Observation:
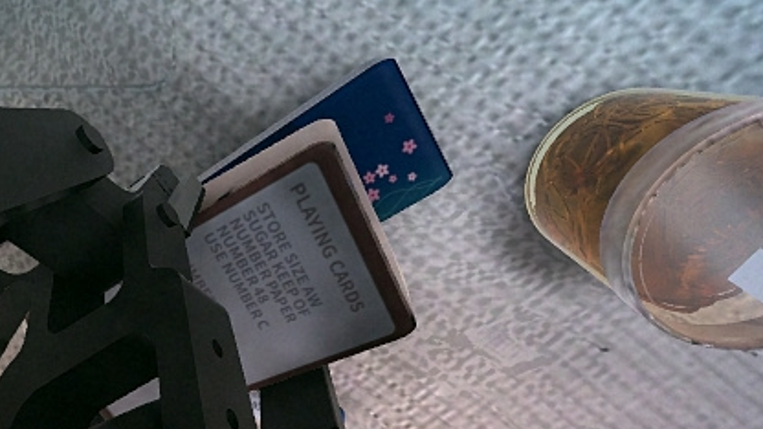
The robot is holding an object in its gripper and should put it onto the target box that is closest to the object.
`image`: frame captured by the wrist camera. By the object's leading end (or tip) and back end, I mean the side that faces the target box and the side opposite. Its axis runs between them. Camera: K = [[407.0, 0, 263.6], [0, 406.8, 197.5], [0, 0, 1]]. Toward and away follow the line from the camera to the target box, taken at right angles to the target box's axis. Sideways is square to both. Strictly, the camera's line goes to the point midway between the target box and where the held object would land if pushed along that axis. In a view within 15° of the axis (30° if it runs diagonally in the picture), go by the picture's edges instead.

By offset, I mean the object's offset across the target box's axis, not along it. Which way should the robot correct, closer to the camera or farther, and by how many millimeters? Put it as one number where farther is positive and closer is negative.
-2 mm

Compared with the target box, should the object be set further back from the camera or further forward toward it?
Further forward

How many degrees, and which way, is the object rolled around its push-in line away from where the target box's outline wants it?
3° clockwise.

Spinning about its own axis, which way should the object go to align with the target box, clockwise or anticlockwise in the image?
It should go anticlockwise.

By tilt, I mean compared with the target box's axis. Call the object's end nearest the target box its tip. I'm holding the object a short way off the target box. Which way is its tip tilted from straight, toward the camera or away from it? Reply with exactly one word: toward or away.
toward
